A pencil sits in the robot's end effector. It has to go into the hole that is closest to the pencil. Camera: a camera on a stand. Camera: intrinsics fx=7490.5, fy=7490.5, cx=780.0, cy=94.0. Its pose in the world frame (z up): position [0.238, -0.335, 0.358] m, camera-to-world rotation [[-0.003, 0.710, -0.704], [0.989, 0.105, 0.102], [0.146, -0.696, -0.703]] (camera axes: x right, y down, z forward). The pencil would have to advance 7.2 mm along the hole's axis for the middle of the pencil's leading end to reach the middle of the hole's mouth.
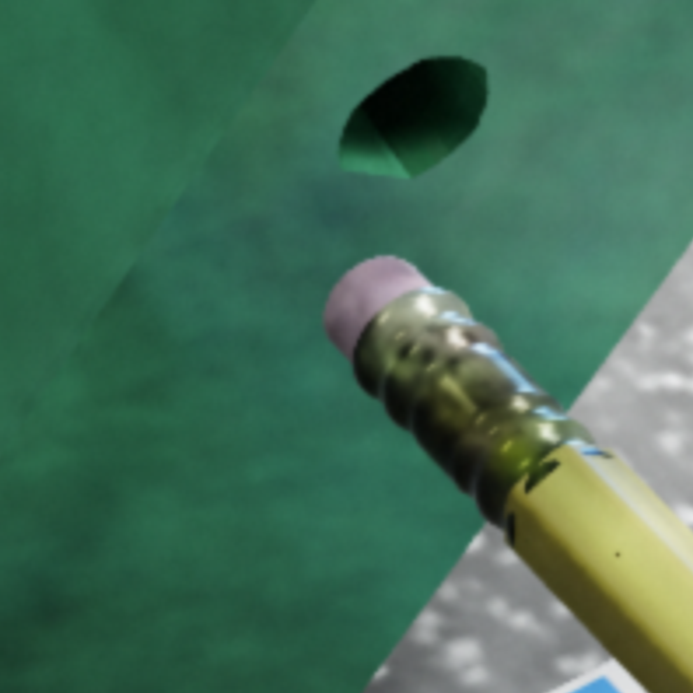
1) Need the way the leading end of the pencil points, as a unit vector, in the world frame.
[-0.82, -0.55, -0.16]

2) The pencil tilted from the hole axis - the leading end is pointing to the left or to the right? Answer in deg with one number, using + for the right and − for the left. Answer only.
-7

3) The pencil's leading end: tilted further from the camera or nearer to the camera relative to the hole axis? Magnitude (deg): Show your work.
Leading end at (364, 297)
30 mm back along its center line: (661, 606)
If it were straight, that would be at (629, 678)
The difference has a component of 33.9 px nearer to the camera
At about 9.64 px/mm, that's 33.9 / 9.64 = 3.5 mm
Its back end leans asin(3.5 / 30) = 7° that way, so its leading end points further from the camera
Final answer: further, 7°

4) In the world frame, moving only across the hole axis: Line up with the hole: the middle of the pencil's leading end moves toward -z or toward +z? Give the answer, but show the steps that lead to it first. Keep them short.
Move to the right ≈ 7.9 mm, along [-0.45, 0.75, 0.48]
Move further from the camera ≈ -0.9 mm, along [-0.25, 0.42, -0.88]
z: 7.9 × 0.48 + -0.9 × -0.88 = 4.6 mm
Final answer: +z

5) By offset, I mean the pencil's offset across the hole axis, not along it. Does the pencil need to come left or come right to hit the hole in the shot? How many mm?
Right, 7.9 mm

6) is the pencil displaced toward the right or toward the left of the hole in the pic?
toward the left

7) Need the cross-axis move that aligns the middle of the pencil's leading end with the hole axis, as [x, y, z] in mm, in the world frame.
[-3.3, 5.5, 4.6]

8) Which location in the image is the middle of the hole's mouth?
(413, 121)

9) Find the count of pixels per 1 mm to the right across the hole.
17.8

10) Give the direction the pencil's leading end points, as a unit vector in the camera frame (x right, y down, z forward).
[-0.56, -0.53, 0.64]

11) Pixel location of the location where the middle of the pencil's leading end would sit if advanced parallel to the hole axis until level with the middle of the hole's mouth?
(304, 209)

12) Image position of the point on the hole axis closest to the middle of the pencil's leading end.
(475, 207)
